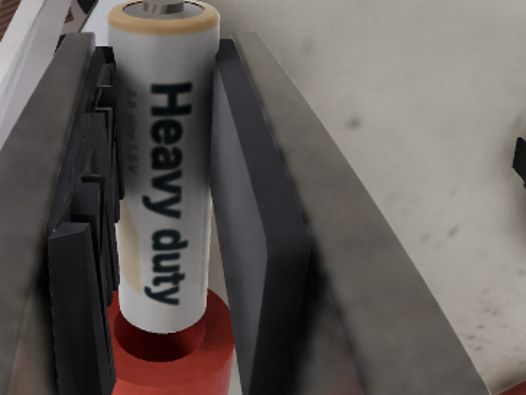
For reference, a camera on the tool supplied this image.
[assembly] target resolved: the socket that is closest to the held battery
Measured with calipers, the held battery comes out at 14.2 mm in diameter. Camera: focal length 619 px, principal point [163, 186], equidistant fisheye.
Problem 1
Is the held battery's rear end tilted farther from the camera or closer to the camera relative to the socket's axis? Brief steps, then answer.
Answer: Leading end at [162, 306]
30 mm back along its center line: [163, 142]
If it were straight, that would be at [164, 150]
The difference has a component of 8.2 px farther from the camera
At about 3.8 px/mm, that's 8.2 / 3.8 = 2.2 mm
Its rear end leans asin(2.2 / 30) = 4° that way, so its leading end points closer to the camera
Final answer: Farther

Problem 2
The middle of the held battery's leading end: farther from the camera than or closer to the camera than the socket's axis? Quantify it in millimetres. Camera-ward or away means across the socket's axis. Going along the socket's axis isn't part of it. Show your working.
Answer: Leading end at [162, 306], socket at [159, 326]
Gap along the axis ≈ 5.1 mm
Pushed straight in, it lands at [162, 327]
Its miss has a component of 0.6 px closer to the camera
Scale that way ≈ 4.33 px/mm
Offset = 0.6 / 4.33 = 0.1 mm
Final answer: 0.1 mm closer
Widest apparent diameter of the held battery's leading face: 86 px
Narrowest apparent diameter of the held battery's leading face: 57 px
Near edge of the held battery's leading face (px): [162, 336]
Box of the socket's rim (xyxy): [113, 294, 205, 362]
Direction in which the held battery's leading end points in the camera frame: [0.00, 0.86, 0.51]
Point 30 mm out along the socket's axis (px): [160, 181]
